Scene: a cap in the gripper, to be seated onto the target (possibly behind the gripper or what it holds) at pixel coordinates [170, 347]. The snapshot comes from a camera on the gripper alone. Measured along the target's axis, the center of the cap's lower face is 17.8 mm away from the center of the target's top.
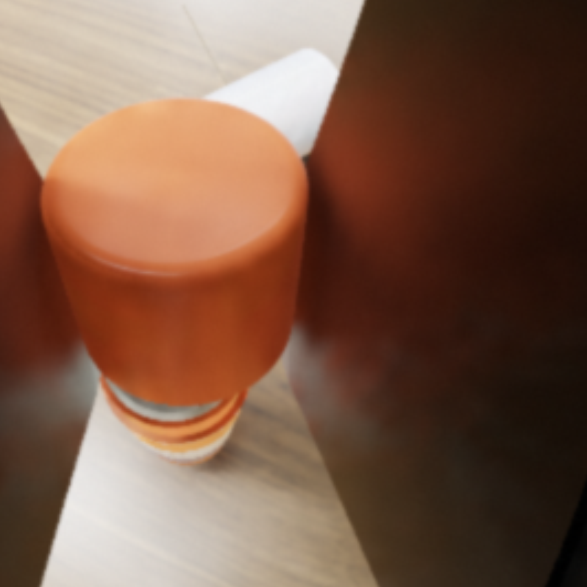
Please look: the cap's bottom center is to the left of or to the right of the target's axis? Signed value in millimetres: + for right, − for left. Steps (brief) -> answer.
Bottom at (186, 310), target at (170, 347)
Gap along the axis ≈ 17.8 mm
Pushed straight on, it lands at (188, 344)
Its miss has a component of 18.1 px right
Scale that way ≈ 6.47 px/mm
Offset = 18.1 / 6.47 = 2.8 mm
Answer: +2.8
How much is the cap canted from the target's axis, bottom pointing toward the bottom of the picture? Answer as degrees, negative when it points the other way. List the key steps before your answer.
Bottom at (186, 310)
20 mm back along its center line: (175, 200)
If it were straight, that would be at (181, 250)
The difference has a component of 53.2 px toward the top of the picture
At about 9.0 px/mm, that's 53.2 / 9.0 = 5.9 mm
Its top leans asin(5.9 / 20) = 17° that way, so its bottom points toward the bottom of the picture
Answer: +17
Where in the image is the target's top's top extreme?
(172, 278)
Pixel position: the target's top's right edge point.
(244, 347)
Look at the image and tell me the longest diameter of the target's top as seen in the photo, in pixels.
147 px
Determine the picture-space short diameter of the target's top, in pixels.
140 px
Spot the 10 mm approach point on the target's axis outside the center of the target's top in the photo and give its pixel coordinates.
(167, 330)
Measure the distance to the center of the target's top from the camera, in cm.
9.6 cm
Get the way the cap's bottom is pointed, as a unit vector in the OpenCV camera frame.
[0.03, 0.72, 0.69]
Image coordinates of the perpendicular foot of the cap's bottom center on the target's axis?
(164, 313)
